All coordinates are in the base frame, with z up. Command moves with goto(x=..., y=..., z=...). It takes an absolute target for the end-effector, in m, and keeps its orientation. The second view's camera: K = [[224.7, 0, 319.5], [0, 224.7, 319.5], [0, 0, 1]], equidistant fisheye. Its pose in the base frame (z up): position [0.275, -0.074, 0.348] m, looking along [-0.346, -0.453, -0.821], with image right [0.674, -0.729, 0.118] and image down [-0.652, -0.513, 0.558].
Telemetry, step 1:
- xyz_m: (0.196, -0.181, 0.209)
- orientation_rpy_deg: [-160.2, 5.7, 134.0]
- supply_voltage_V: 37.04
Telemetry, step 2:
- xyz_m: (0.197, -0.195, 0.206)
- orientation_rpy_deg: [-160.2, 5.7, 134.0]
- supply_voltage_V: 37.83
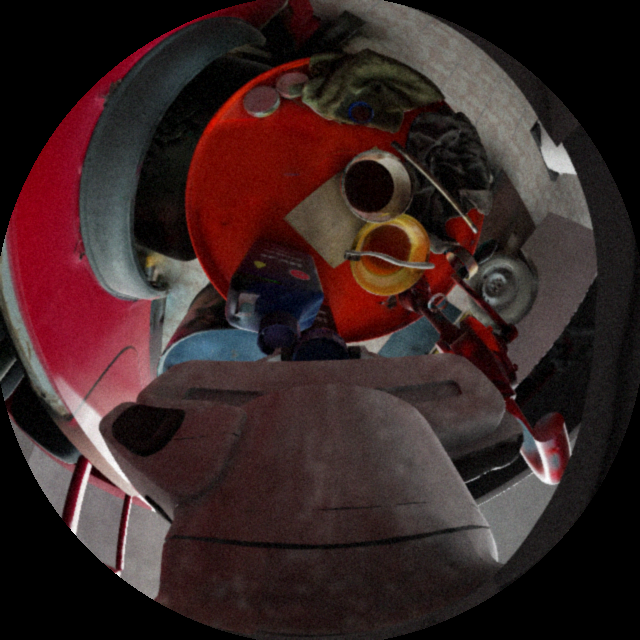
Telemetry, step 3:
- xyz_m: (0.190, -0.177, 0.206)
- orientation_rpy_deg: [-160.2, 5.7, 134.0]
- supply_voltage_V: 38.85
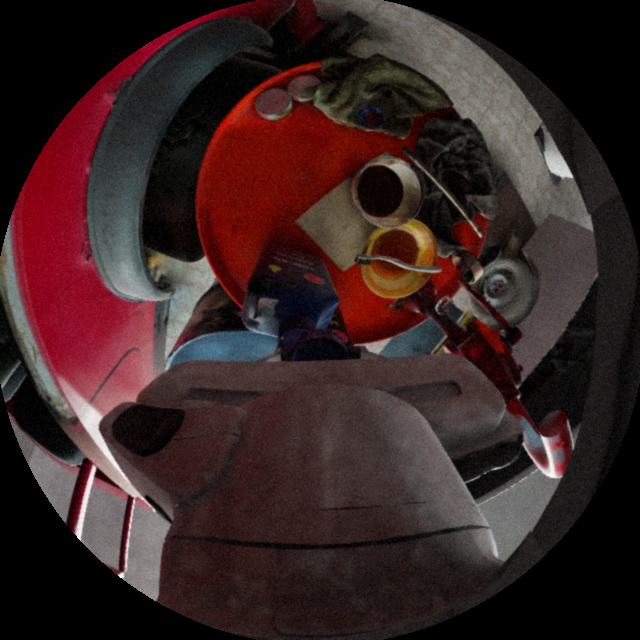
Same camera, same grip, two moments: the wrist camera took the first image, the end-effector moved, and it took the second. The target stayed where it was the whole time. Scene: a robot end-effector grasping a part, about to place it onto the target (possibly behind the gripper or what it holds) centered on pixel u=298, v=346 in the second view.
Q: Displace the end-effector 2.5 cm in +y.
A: goto(x=0.190, y=-0.152, z=0.206)
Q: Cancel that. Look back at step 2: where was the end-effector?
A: (0.197, -0.195, 0.206)
